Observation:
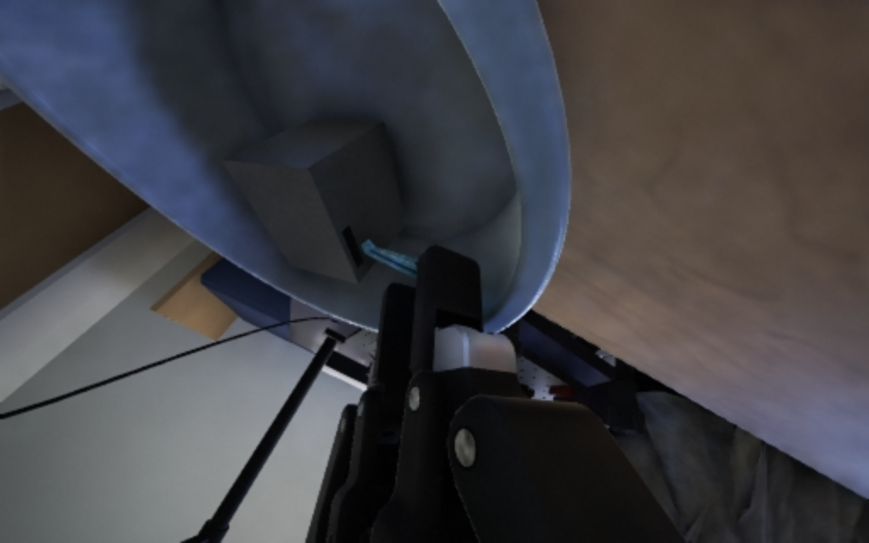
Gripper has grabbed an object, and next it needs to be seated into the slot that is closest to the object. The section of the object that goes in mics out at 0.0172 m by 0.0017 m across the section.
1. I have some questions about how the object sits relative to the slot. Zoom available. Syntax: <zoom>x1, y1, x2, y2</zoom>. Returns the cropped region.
<zoom>290, 140, 460, 310</zoom>
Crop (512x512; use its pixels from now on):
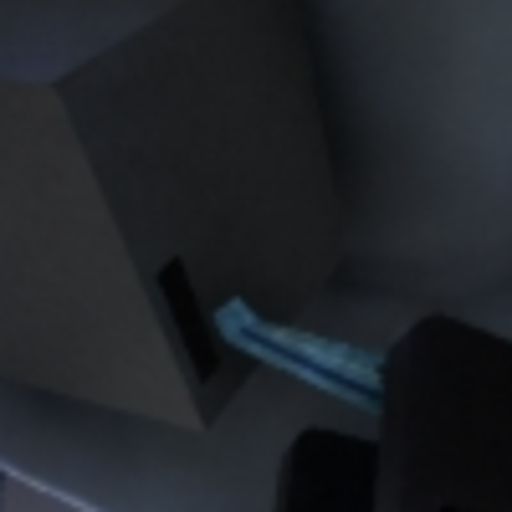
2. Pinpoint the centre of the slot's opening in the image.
(190, 323)
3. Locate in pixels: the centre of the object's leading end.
(217, 317)
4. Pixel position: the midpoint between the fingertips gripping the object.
(426, 400)
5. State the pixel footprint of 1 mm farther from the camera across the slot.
4.5
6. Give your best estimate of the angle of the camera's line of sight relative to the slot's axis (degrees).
53
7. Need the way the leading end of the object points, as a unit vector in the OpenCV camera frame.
[-0.88, -0.37, 0.30]
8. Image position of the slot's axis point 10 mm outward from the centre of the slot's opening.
(250, 336)
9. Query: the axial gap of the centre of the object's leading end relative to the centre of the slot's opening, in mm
3
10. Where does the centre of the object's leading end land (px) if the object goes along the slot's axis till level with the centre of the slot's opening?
(200, 313)
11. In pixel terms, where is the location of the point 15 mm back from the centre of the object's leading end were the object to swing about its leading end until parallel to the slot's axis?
(308, 336)
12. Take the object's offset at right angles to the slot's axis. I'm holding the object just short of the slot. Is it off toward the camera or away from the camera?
It's off away from the camera.
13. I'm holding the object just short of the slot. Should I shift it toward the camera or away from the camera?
I should shift it toward the camera.
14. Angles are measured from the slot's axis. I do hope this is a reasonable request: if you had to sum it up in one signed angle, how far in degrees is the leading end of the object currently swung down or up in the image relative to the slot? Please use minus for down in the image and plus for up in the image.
+10°
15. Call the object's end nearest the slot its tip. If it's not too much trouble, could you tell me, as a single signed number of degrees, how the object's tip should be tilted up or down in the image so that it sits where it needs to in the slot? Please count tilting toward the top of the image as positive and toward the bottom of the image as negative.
-10°
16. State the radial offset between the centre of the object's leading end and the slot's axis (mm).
2
